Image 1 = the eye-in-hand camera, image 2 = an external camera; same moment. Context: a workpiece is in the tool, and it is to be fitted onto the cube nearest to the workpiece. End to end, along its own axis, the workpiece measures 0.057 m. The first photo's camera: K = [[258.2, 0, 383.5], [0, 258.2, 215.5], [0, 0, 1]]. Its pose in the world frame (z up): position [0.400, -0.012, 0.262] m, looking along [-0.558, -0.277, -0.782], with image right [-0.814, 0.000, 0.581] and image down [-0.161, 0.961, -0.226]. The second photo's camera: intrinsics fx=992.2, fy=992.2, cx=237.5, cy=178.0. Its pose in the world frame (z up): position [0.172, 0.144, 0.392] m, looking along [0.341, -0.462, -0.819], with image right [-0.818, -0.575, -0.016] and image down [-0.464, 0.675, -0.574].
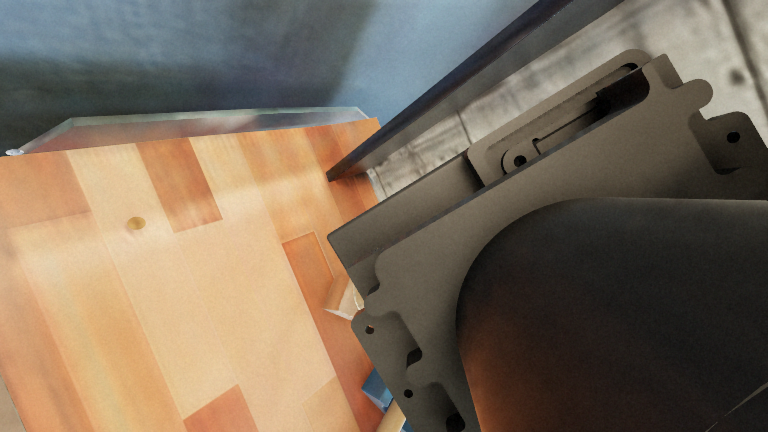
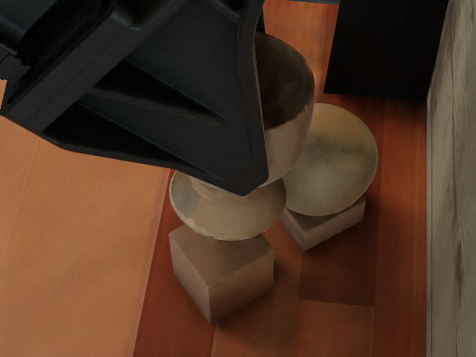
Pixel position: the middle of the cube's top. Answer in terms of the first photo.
(359, 298)

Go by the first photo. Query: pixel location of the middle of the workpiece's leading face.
(376, 291)

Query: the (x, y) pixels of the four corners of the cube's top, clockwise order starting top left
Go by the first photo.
(352, 273), (379, 287), (367, 323), (337, 310)

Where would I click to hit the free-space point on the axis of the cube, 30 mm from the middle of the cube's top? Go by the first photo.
(381, 299)

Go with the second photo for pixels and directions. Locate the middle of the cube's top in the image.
(220, 240)

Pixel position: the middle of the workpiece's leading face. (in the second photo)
(227, 195)

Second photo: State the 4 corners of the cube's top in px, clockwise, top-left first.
(167, 231), (233, 196), (274, 250), (206, 288)

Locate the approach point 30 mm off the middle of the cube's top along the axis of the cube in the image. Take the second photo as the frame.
(217, 195)

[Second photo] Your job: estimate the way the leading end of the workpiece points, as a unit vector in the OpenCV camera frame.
[-0.07, 0.65, 0.76]

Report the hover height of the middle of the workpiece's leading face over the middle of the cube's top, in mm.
23.5

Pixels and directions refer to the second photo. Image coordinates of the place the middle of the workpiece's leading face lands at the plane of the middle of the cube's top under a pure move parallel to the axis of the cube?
(229, 231)

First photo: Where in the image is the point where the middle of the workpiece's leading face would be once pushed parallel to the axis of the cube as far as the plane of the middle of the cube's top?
(359, 291)

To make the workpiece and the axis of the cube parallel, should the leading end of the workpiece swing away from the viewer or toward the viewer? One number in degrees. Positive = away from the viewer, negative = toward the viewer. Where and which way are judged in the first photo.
1

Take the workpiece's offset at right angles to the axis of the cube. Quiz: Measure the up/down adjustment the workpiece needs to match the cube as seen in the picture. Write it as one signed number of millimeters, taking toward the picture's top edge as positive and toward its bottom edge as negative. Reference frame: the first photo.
-5.3 mm

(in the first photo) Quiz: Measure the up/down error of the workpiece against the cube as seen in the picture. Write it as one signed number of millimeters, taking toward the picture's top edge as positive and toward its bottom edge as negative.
+5.3 mm

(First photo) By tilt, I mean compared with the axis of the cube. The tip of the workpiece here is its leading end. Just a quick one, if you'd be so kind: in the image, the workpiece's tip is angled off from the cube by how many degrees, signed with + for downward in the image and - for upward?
+8°
